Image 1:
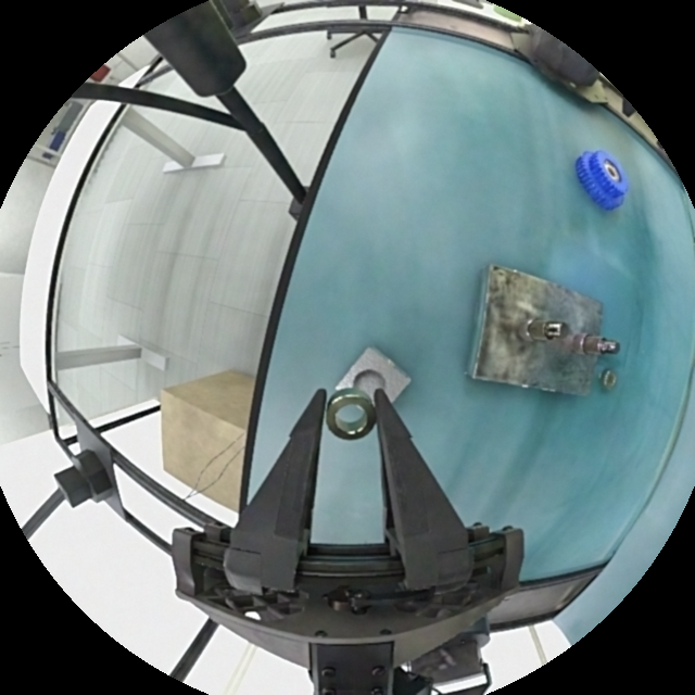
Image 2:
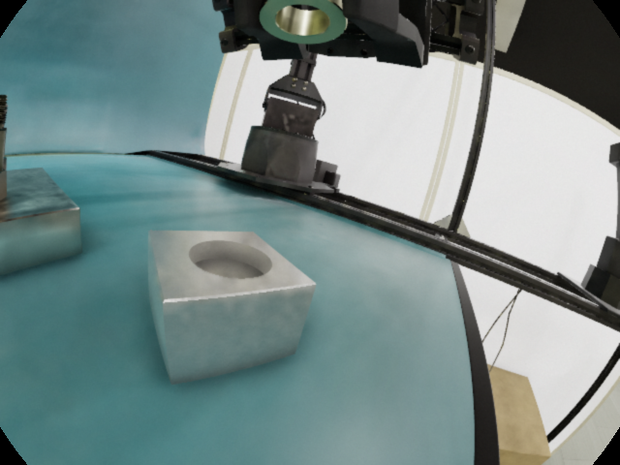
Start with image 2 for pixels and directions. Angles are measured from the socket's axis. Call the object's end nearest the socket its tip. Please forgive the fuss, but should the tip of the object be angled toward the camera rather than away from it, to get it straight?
No
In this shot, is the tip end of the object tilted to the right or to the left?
It's tilted to the right.
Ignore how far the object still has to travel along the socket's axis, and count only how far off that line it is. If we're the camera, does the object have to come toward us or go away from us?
away from us
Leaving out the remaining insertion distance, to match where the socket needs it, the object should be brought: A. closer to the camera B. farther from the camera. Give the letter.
B
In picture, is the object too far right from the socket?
Yes
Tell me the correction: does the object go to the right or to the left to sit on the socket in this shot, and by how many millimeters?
To the left, 4 millimeters
